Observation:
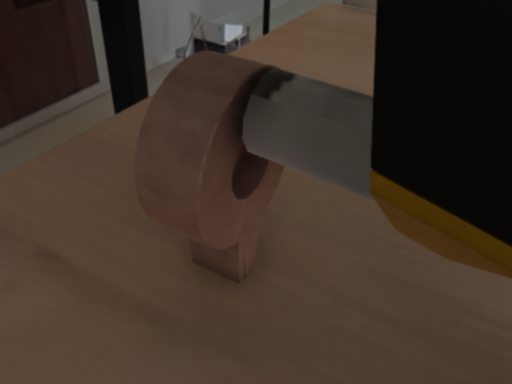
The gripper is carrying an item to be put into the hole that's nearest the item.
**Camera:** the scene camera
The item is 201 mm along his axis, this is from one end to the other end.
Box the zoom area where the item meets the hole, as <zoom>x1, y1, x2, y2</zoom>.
<zoom>140, 10, 450, 320</zoom>
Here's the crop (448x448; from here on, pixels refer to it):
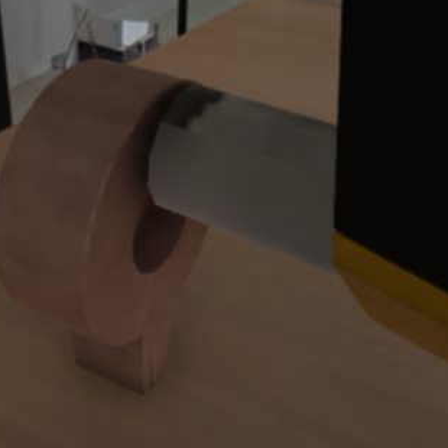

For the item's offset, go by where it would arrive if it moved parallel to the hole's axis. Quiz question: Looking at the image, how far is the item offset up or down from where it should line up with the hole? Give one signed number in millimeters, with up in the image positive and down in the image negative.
+16 mm

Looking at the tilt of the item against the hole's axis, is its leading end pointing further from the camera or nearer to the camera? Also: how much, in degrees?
Further, 1°

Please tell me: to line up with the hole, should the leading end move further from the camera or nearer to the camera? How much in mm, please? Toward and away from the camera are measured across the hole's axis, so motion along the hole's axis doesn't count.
Further, 12 mm

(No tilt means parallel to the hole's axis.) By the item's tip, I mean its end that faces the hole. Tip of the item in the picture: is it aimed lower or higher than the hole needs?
higher

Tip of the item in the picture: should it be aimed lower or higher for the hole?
lower
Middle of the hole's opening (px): (163, 219)
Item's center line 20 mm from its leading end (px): (265, 176)
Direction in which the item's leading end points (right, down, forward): [-0.84, -0.37, 0.39]

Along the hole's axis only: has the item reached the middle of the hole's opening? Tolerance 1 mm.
No
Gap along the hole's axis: 4 mm
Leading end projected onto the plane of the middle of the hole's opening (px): (164, 142)
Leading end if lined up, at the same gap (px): (178, 224)
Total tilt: 3°
